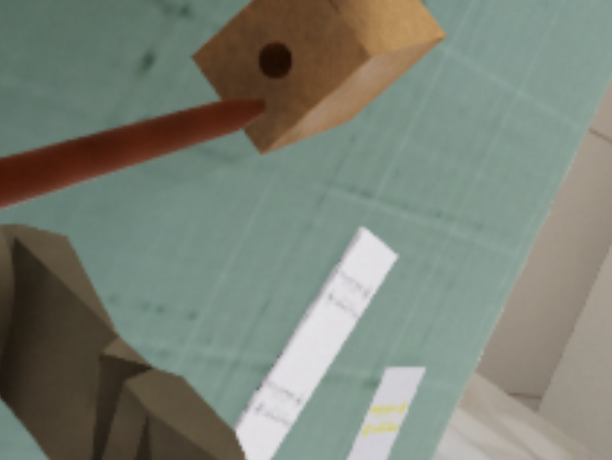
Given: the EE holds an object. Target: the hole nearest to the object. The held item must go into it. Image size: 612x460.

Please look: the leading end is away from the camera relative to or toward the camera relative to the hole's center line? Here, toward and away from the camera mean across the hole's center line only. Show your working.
Leading end at (258, 107), hole at (275, 60)
Gap along the axis ≈ 6.4 mm
Pushed straight in, it lands at (272, 102)
Its miss has a component of 13.2 px away from the camera
Scale that way ≈ 4.37 px/mm
Offset = 13.2 / 4.37 = 3.0 mm
=> Away

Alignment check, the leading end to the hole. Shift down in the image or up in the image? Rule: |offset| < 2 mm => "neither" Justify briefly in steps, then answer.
Leading end at (258, 107), hole at (275, 60)
Gap along the axis ≈ 6.4 mm
Pushed straight in, it lands at (272, 102)
Its miss has a component of 39.8 px down in the image
Scale that way ≈ 4.92 px/mm
Offset = 39.8 / 4.92 = 8.1 mm
=> Up

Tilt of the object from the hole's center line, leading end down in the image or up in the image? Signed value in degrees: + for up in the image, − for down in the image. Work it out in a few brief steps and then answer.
Leading end at (258, 107)
50 mm back along its center line: (124, 149)
If it were straight, that would be at (122, 149)
The difference has a component of 0.3 px down in the image
At about 6.15 px/mm, that's 0.3 / 6.15 = 0.0 mm
Its rear end leans asin(0.0 / 50) = 0° that way
=> 0

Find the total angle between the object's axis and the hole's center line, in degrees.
1 degree
